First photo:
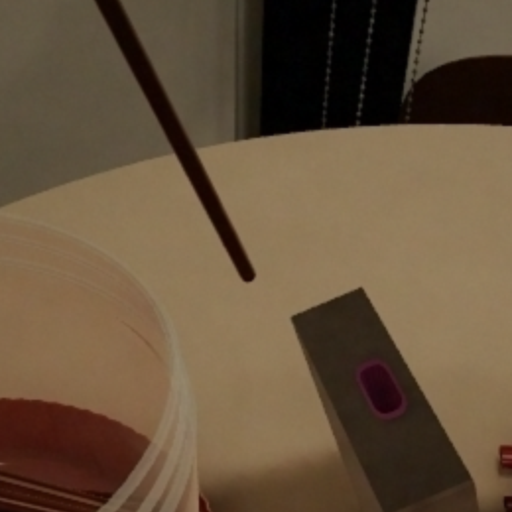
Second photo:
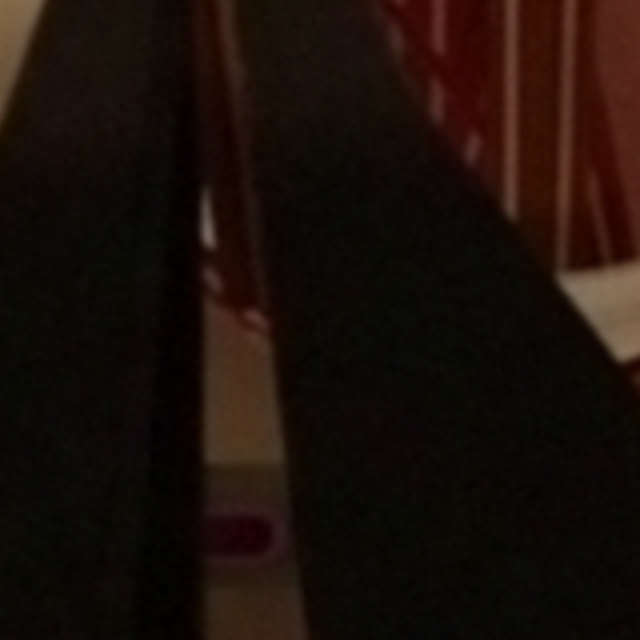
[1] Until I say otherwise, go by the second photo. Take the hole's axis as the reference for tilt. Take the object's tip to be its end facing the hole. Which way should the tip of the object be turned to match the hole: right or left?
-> Right

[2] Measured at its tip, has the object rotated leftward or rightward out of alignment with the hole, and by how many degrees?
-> Leftward, 2°

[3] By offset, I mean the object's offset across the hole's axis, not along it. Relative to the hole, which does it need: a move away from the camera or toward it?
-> toward

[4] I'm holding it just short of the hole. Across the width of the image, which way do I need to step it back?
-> To the left.

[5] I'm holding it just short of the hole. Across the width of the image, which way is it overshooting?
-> To the right.

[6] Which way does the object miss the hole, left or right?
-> right

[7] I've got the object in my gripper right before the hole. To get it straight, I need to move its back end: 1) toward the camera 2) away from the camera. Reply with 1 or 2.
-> 1

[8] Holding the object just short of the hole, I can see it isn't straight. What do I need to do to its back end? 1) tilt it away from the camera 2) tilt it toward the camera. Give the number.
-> 2
